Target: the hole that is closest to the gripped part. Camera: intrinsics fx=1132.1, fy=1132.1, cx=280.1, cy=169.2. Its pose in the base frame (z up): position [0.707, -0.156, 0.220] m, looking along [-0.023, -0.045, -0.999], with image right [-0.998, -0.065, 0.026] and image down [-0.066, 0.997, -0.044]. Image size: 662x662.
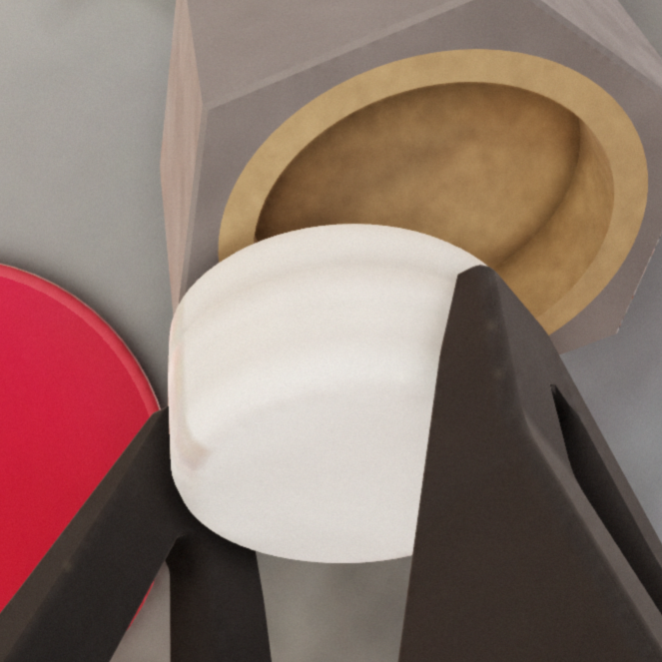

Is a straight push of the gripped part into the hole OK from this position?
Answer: Not yet. Swing the gripped part's back end 8° right and 4° toward the camera, pivoting on its leading end. Move the gripped part 14.5 mm right and 3.2 mm toward the camera. Then guide it straight in.
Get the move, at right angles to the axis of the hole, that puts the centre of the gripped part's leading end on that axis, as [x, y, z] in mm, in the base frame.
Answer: [-12.4, -7.3, 3.5]
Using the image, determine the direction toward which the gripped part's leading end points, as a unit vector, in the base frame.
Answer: [0.05, -0.73, -0.69]
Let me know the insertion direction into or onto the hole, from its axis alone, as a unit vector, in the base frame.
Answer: [0.16, -0.63, -0.76]
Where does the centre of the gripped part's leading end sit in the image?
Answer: (343, 335)
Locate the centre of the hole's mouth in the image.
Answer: (435, 235)
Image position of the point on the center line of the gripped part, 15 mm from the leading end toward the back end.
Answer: (350, 442)
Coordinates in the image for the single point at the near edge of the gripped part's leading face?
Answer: (298, 221)
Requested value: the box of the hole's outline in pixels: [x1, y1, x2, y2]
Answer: [253, 81, 614, 361]
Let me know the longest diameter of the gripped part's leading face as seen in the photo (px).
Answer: 347 px
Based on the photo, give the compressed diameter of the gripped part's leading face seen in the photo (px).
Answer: 212 px
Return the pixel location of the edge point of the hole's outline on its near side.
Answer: (397, 92)
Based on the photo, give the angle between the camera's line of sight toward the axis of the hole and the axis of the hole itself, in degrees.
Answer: 44°
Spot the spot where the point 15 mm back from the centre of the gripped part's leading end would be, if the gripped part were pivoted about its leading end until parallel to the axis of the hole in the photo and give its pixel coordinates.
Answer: (367, 433)
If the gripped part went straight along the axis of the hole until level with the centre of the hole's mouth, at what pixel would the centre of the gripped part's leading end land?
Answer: (330, 285)
